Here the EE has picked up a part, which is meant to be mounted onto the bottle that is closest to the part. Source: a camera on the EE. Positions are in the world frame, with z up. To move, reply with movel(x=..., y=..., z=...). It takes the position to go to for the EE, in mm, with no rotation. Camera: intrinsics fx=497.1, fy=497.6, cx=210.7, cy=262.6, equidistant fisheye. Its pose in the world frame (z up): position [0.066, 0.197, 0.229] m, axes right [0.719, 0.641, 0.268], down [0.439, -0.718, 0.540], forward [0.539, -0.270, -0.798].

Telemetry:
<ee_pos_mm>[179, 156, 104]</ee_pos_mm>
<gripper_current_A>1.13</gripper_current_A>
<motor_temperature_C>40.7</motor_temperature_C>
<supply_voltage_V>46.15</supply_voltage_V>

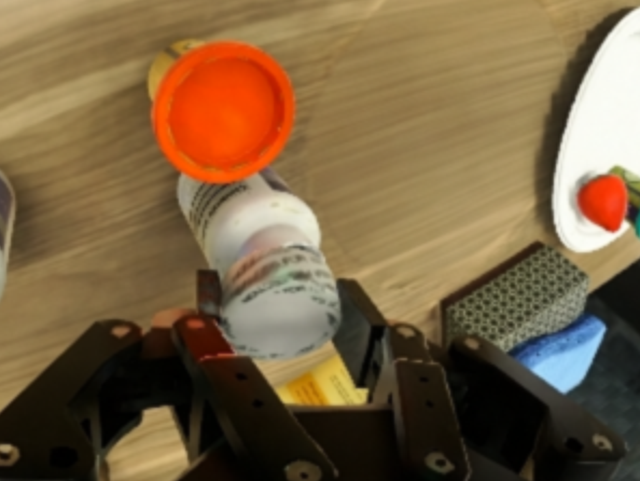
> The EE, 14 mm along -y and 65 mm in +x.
movel(x=244, y=142, z=104)

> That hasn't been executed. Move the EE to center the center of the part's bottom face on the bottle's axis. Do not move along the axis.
movel(x=186, y=159, z=104)
